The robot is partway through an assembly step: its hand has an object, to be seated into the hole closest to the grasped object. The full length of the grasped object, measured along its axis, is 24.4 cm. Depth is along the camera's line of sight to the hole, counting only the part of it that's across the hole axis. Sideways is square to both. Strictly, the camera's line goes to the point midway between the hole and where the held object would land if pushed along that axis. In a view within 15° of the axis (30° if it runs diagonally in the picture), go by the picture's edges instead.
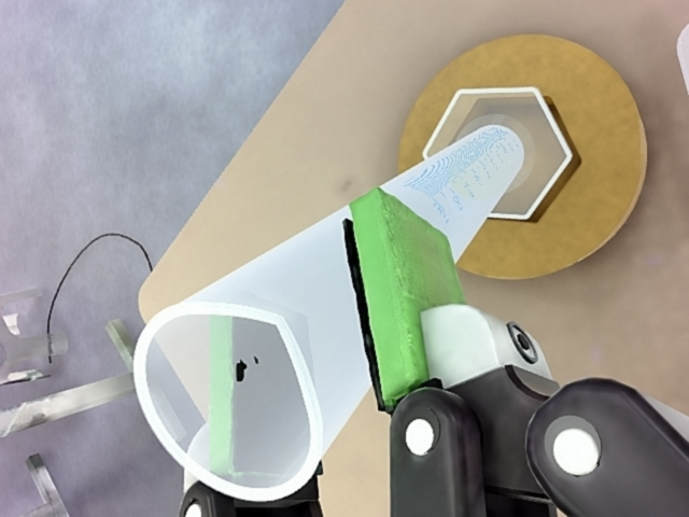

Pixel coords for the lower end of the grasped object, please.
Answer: (494, 154)
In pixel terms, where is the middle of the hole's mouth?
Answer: (506, 159)
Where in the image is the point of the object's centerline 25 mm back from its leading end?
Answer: (485, 162)
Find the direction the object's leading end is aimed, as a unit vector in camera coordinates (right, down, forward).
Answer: [0.40, -0.32, 0.86]
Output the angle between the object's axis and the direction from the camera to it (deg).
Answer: 12
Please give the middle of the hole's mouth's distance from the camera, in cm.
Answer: 32.3 cm
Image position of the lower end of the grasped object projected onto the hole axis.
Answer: (496, 156)
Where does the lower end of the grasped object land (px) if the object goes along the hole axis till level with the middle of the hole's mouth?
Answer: (504, 157)
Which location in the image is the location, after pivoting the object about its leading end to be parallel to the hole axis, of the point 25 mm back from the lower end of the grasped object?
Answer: (480, 149)
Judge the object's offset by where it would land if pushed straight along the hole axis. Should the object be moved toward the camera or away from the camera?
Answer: toward the camera
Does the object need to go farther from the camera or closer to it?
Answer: Closer to the camera, by 2 mm.
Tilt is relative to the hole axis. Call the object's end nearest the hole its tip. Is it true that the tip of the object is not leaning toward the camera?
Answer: Yes
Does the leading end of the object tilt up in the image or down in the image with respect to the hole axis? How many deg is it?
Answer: 11 degrees up
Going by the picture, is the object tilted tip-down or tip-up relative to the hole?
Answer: tip-up
